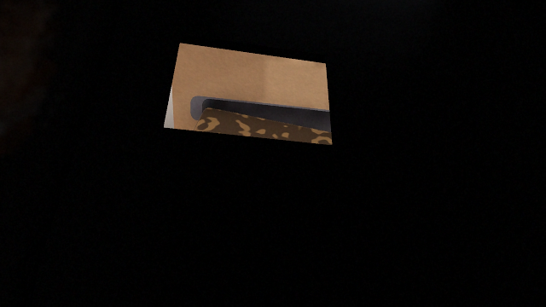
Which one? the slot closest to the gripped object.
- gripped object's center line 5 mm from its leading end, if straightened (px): (276, 133)
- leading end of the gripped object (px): (276, 127)
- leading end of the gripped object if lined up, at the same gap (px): (276, 124)
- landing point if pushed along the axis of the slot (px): (276, 119)
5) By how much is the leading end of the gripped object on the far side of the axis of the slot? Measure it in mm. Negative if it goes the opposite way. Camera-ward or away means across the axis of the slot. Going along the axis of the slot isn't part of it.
+2.0
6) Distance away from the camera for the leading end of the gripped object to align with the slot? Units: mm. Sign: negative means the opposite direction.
-2.0
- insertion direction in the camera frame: [-0.02, -0.65, 0.76]
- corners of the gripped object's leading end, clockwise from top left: (206, 104), (349, 134), (344, 149), (205, 121)
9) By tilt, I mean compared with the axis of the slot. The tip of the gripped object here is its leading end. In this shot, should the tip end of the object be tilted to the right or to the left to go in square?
It should be tilted to the left.
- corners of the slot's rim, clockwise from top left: (202, 97), (350, 113), (343, 134), (201, 119)
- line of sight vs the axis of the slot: 34.7 degrees
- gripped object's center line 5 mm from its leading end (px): (274, 133)
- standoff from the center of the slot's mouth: 7.3 mm
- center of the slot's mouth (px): (276, 116)
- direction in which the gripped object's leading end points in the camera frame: [0.15, -0.65, 0.75]
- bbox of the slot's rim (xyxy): [201, 97, 350, 134]
